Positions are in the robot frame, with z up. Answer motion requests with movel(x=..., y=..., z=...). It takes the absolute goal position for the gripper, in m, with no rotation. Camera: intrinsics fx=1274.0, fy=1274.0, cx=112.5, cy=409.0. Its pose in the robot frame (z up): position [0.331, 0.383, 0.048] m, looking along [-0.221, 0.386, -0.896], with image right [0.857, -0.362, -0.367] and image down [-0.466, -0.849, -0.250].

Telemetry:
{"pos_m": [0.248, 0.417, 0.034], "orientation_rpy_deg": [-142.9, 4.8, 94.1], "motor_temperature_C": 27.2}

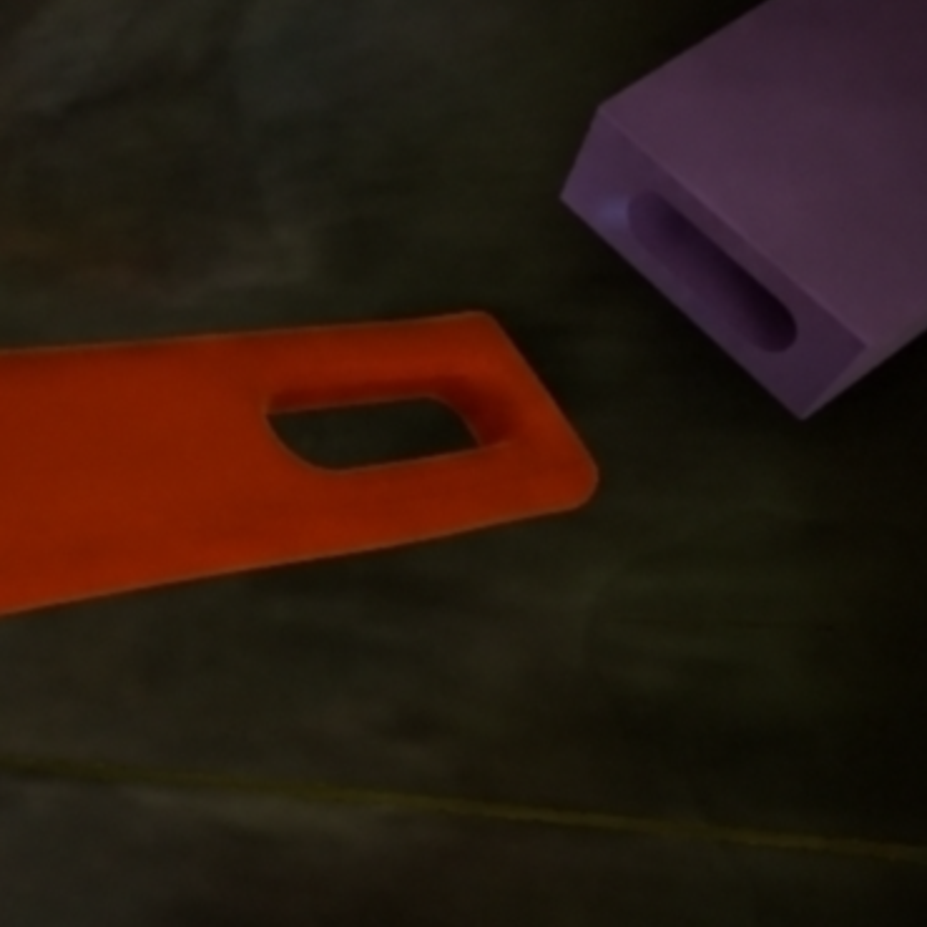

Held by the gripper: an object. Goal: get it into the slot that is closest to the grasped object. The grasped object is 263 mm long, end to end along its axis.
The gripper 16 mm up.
movel(x=0.248, y=0.417, z=0.050)
